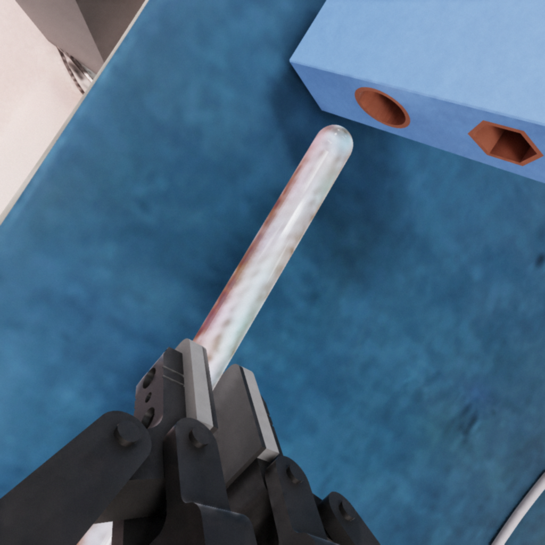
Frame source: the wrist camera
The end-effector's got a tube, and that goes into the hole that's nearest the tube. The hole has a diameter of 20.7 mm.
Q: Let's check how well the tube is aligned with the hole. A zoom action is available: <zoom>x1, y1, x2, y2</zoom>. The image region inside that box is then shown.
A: <zoom>200, 50, 430, 280</zoom>
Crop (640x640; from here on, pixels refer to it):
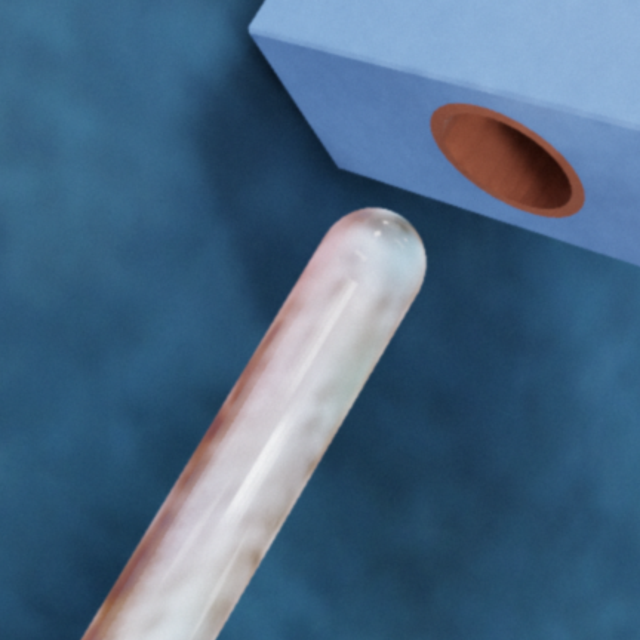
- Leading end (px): (396,222)
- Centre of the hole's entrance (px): (505,162)
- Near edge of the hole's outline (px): (526,135)
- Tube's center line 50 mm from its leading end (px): (218,521)
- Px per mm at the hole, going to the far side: 3.1
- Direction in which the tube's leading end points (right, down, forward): [0.50, -0.85, 0.14]
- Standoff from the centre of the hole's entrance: 15.3 mm
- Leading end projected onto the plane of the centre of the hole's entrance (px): (456,127)

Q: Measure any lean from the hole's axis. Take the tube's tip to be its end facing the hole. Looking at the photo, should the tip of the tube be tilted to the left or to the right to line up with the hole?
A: To the right.

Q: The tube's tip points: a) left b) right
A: a

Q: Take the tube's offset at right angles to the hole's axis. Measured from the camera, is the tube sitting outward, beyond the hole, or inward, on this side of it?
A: Inward

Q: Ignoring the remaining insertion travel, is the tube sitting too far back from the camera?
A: No.

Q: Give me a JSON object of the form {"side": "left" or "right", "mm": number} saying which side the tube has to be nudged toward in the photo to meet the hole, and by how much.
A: {"side": "right", "mm": 8.5}

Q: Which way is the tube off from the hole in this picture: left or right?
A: left

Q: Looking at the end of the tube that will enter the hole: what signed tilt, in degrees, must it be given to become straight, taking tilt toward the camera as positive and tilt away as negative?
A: 11°

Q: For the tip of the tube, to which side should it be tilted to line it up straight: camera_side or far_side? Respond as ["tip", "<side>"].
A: ["tip", "camera_side"]
